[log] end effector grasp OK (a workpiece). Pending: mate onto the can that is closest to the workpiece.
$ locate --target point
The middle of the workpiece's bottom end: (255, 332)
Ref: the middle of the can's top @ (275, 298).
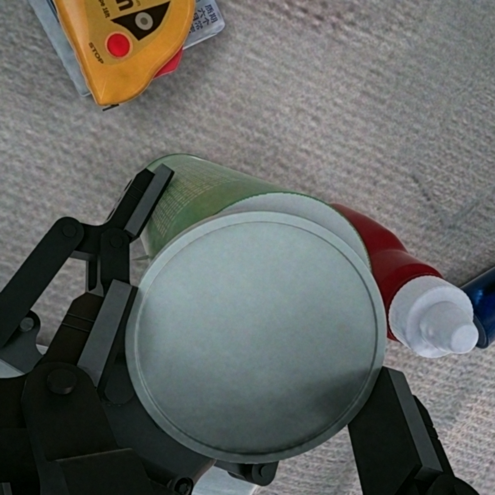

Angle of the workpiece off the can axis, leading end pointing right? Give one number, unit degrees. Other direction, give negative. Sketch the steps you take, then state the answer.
Leading end at (255, 332)
10 mm back along its center line: (259, 345)
If it were straight, that would be at (266, 347)
The difference has a component of 6.2 px left
At about 3.73 px/mm, that's 6.2 / 3.73 = 1.7 mm
Its rear end leans asin(1.7 / 10) = 10° that way, so its leading end points right
Answer: +10
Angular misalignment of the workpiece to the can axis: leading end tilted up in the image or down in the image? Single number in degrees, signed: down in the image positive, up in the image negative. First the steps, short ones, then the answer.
Leading end at (255, 332)
10 mm back along its center line: (259, 345)
If it were straight, that would be at (266, 347)
The difference has a component of 2.3 px up in the image
At about 3.6 px/mm, that's 2.3 / 3.6 = 0.6 mm
Its rear end leans asin(0.6 / 10) = 3° that way, so its leading end points down in the image
Answer: +3
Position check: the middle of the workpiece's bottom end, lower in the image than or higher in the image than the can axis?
Lower
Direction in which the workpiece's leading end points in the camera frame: [-0.10, -0.17, 0.98]
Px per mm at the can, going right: 3.1
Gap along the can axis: 17.2 mm
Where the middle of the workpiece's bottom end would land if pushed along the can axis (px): (240, 311)
